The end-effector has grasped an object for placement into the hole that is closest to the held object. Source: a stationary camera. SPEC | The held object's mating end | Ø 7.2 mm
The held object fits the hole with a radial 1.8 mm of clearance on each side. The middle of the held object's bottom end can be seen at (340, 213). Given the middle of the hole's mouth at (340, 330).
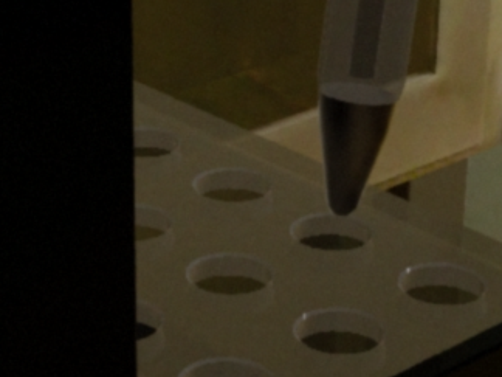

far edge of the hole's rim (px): (340, 309)
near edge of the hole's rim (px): (339, 353)
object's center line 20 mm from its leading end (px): (364, 51)
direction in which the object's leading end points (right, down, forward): [-0.11, 0.92, 0.37]
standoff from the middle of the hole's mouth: 16.2 mm
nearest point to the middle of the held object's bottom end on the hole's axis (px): (343, 214)
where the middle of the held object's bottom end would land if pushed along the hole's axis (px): (337, 329)
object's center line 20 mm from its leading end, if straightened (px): (345, 57)
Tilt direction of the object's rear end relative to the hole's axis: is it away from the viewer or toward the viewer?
away
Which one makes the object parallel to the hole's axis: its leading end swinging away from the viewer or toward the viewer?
away
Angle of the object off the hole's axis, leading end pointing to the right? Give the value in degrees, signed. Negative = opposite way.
-6.3
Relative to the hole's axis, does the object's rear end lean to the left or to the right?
right
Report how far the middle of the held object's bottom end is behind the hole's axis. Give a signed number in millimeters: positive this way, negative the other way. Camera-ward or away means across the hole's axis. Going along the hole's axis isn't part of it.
0.5
